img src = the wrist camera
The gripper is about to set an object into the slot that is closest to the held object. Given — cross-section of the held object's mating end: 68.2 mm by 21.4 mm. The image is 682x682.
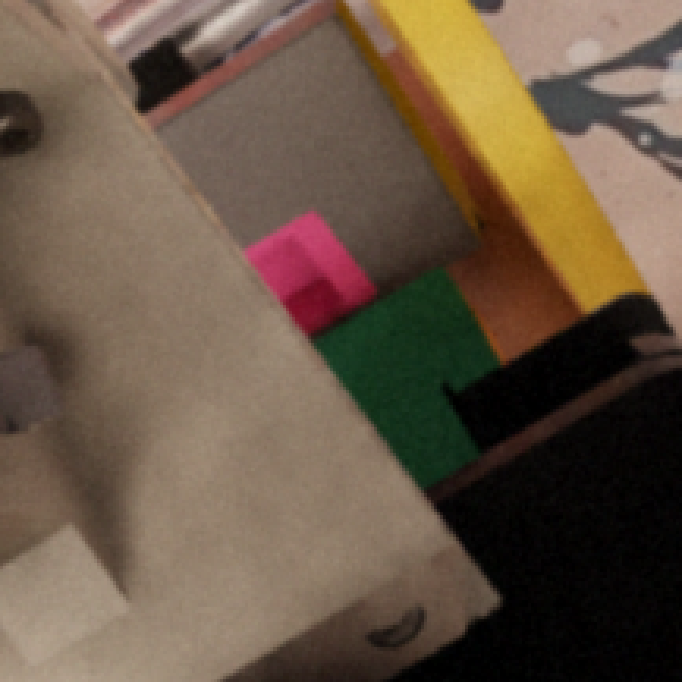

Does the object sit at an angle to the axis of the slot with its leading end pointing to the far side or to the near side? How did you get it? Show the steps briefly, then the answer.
Leading end at [341, 372]
10 mm back along its center line: [344, 390]
If it were straight, that would be at [341, 394]
The difference has a component of 3.6 px to the near side
At about 3.99 px/mm, that's 3.6 / 3.99 = 0.9 mm
Its back end leans asin(0.9 / 10) = 5° that way, so its leading end points to the far side
=> Far side

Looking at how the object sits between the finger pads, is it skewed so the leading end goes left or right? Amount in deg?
Hard to tell from this view: somewhere between 17° left and 19° right. I'd look again from closer, or from another side.

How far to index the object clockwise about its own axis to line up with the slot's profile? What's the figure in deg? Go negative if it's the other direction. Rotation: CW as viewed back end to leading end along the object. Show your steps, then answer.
Across its leading end, its midline runs from [217, 448] to [467, 295]
Matched to the slot, that would run from [218, 450] to [466, 293]
So it's rolled about 1° clockwise
=> -1

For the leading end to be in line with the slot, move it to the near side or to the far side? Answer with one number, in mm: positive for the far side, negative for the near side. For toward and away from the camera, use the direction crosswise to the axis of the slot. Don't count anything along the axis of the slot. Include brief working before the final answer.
Leading end at [341, 372], slot at [204, 336]
Gap along the axis ≈ 24.0 mm
Pushed straight in, it lands at [341, 327]
Its miss has a component of 26.5 px to the near side
Scale that way ≈ 3.62 px/mm
Offset = 26.5 / 3.62 = 7.3 mm
=> 7.3

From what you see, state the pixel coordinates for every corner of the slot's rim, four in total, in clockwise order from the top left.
[65, 369], [295, 230], [345, 302], [120, 434]

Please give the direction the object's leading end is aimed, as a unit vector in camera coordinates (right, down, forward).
[-0.14, -0.35, 0.92]

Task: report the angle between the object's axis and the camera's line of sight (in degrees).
24

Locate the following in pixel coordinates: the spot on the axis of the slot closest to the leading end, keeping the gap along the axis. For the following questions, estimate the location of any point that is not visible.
[192, 382]

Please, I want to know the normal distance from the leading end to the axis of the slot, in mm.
33.9
